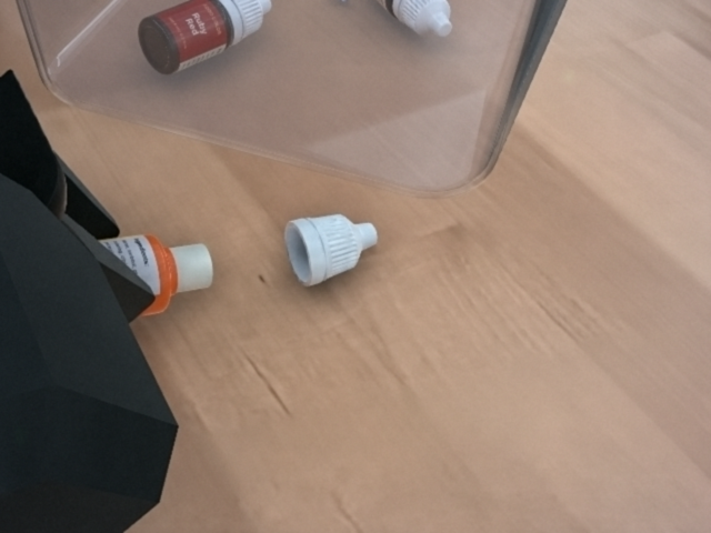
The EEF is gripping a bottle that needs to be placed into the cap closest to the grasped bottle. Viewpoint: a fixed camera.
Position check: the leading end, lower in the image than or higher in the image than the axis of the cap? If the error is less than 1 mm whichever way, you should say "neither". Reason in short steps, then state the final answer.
Leading end at (204, 265), cap at (297, 254)
Gap along the axis ≈ 24.2 mm
Pushed straight in, it lands at (295, 240)
Its miss has a component of 13.5 px toward the top of the picture
Scale that way ≈ 3.94 px/mm
Offset = 13.5 / 3.94 = 3.4 mm
Final answer: higher

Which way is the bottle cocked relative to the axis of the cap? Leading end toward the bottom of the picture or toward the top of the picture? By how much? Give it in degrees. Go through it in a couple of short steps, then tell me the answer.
Leading end at (204, 265)
10 mm back along its center line: (164, 271)
If it were straight, that would be at (163, 276)
The difference has a component of 4.3 px toward the top of the picture
At about 4.21 px/mm, that's 4.3 / 4.21 = 1.0 mm
Its rear end leans asin(1.0 / 10) = 6° that way, so its leading end points toward the bottom of the picture
Final answer: 6° down

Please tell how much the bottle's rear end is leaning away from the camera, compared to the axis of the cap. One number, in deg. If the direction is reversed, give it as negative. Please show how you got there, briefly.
If it were straight, the bottle would be seen about 78° from end-on
It's seen about 69° from end-on
Its rear end leans 78 - 69 = 9° nearer to the camera, so its leading end points further from the camera
Final answer: -9

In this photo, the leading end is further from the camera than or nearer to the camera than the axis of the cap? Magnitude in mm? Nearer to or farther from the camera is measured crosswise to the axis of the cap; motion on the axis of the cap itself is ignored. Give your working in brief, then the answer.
Leading end at (204, 265), cap at (297, 254)
Gap along the axis ≈ 24.2 mm
Pushed straight in, it lands at (295, 240)
Its miss has a component of 1.4 px nearer to the camera
Scale that way ≈ 1.24 px/mm
Offset = 1.4 / 1.24 = 1.1 mm
Final answer: 1.1 mm nearer

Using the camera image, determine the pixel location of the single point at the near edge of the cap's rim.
(306, 251)

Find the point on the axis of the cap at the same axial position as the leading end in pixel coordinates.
(206, 279)

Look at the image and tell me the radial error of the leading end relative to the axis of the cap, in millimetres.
3.6

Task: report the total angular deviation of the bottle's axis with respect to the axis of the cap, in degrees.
10
